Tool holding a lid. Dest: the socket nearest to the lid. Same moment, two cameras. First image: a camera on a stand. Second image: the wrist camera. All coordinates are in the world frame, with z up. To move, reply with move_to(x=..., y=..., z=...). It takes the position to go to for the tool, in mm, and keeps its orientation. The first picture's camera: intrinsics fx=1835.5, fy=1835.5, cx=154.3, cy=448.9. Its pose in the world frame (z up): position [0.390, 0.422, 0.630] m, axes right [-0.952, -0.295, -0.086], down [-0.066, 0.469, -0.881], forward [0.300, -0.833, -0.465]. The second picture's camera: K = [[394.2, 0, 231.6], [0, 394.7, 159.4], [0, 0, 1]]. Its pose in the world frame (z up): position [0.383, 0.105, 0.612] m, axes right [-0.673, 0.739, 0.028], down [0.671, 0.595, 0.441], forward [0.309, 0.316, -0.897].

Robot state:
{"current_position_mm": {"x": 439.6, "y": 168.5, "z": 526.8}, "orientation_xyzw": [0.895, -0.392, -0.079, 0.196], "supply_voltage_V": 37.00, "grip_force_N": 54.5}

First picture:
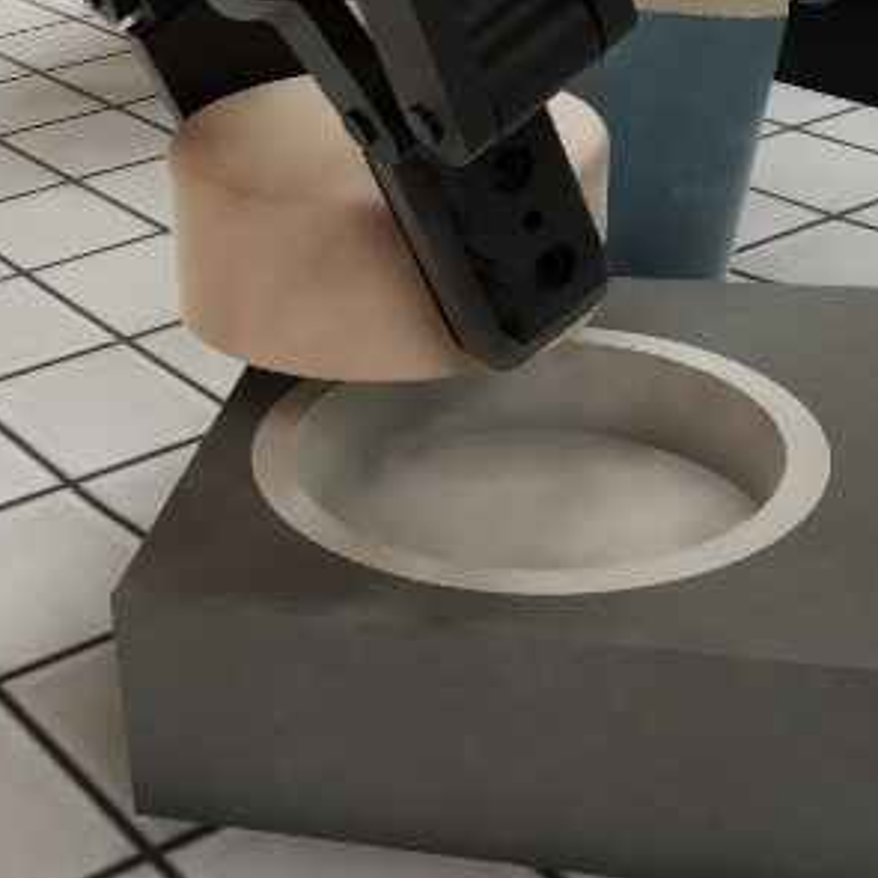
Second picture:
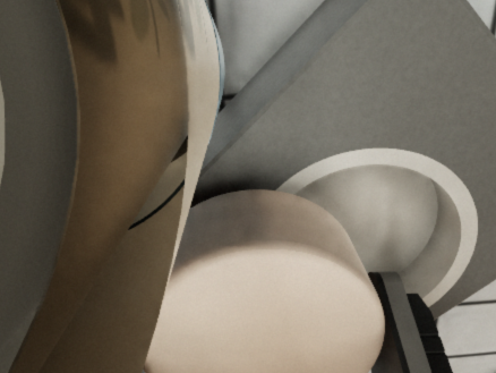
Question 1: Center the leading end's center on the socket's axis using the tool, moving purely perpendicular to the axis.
move_to(x=414.5, y=195.1, z=526.8)
